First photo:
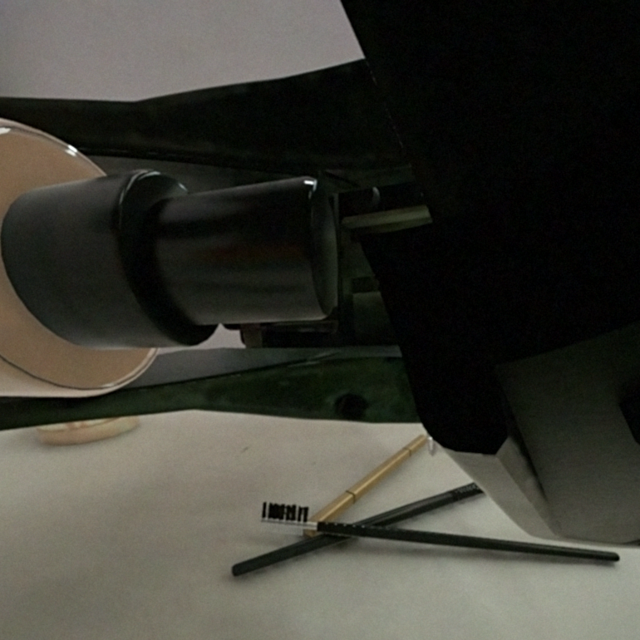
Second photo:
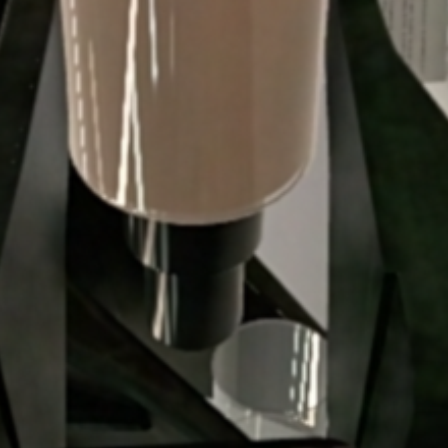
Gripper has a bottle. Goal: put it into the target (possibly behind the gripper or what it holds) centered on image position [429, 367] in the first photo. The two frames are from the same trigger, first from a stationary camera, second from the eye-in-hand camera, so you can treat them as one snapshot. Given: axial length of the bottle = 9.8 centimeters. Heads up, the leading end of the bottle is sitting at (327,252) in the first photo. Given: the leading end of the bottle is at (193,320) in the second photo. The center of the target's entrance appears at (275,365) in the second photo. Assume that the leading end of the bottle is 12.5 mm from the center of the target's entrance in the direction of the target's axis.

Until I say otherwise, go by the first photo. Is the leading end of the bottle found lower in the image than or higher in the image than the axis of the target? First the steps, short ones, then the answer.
Leading end at (327,252), target at (429,367)
Gap along the axis ≈ 12.5 mm
Pushed straight in, it lands at (432,239)
Its miss has a component of 126.9 px toward the top of the picture
Scale that way ≈ 8.5 px/mm
Offset = 126.9 / 8.5 = 14.9 mm
=> Higher
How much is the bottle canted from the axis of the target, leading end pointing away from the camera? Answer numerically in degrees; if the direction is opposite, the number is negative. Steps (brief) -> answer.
Leading end at (327,252)
50 mm back along its center line: (26,281)
If it were straight, that would be at (37,288)
The difference has a component of 9.4 px nearer to the camera
At about 6.75 px/mm, that's 9.4 / 6.75 = 1.4 mm
Its tail end leans asin(1.4 / 50) = 2° that way, so its leading end points further from the camera
=> 2
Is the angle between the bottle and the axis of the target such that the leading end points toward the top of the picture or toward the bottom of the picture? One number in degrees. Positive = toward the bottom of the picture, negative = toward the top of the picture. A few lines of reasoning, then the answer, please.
Leading end at (327,252)
50 mm back along its center line: (26,281)
If it were straight, that would be at (37,288)
The difference has a component of 7.1 px toward the top of the picture
At about 6.69 px/mm, that's 7.1 / 6.69 = 1.1 mm
Its tail end leans asin(1.1 / 50) = 1° that way, so its leading end points toward the bottom of the picture
=> 1
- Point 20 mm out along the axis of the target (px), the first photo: (284,370)
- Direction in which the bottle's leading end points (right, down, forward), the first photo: [0.97, 0.01, -0.23]
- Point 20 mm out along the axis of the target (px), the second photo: (283,287)
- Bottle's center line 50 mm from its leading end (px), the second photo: (194,81)
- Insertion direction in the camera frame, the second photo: [-0.08, 0.77, 0.63]
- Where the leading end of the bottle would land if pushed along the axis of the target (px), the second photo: (191,368)
